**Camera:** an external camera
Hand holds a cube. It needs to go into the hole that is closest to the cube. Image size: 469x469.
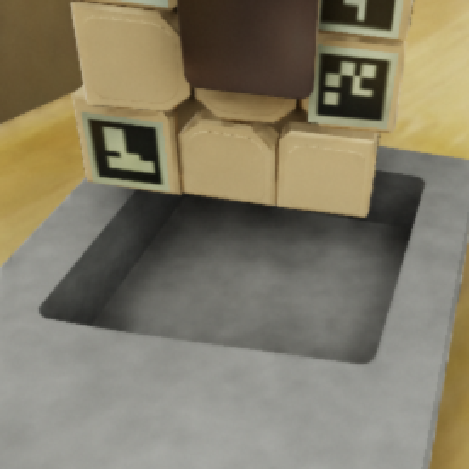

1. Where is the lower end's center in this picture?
(258, 135)
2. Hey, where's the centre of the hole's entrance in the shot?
(258, 236)
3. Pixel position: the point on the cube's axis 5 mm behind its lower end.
(258, 116)
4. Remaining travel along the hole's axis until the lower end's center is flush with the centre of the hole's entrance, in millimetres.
5 mm
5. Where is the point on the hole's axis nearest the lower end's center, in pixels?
(257, 218)
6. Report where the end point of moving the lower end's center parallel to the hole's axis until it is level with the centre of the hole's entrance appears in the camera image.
(259, 152)
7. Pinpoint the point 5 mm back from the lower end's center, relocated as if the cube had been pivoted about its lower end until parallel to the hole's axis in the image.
(256, 116)
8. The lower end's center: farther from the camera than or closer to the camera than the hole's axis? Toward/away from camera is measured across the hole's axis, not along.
Farther
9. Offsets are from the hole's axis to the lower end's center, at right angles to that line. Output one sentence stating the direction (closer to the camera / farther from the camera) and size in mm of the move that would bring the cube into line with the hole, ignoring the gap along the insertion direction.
Move it 31 mm closer to the camera.
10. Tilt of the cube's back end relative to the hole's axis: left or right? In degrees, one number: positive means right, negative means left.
4
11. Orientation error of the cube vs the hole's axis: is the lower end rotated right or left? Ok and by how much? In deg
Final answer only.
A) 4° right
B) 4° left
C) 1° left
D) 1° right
B
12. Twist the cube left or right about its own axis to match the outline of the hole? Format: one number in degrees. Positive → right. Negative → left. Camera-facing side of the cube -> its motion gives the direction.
-7
